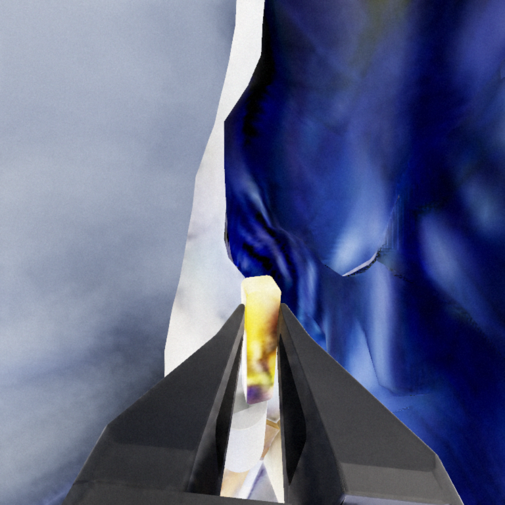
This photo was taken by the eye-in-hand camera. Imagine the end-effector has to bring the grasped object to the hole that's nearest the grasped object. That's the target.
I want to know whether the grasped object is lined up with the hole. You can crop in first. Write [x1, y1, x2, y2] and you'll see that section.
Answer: [170, 300, 330, 460]
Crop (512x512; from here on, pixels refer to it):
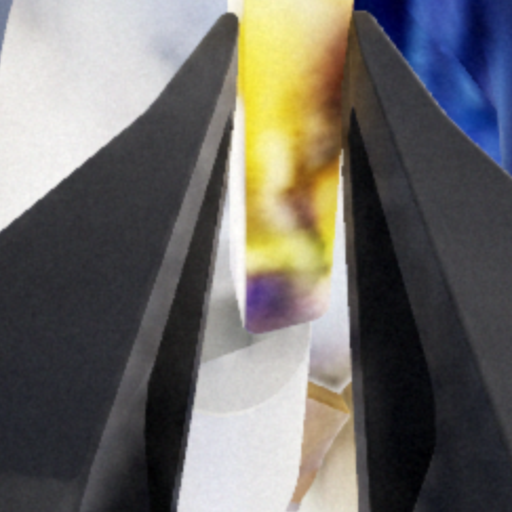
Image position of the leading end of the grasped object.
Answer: (278, 296)
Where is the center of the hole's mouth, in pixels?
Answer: (225, 316)
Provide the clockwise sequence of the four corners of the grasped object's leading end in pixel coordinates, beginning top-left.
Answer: (233, 273), (306, 257), (326, 320), (248, 340)
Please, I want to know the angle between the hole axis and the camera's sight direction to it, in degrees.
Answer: 33°
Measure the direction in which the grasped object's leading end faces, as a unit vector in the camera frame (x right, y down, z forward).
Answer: [-0.01, 0.92, 0.40]
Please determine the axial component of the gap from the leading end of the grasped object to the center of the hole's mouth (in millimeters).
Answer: 18 mm
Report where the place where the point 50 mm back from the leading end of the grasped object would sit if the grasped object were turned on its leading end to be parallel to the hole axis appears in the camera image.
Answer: (290, 109)
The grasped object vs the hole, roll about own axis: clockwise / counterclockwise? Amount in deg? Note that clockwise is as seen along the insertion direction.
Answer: Clockwise, 7°
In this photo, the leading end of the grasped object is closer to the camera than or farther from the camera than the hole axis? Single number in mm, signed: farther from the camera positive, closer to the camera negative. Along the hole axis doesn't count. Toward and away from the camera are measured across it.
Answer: -7
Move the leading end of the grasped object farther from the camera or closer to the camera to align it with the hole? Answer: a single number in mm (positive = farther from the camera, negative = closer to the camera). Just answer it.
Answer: 7
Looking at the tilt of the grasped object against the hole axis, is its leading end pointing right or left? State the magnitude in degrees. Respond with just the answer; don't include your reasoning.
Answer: Right, 1°
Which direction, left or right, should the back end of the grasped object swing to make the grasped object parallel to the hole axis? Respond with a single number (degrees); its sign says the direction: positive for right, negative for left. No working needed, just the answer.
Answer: 1
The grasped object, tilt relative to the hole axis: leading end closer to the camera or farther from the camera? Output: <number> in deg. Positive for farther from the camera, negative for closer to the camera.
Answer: 1
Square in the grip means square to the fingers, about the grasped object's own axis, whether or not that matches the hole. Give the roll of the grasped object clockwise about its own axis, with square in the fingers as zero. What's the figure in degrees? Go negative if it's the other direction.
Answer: -17
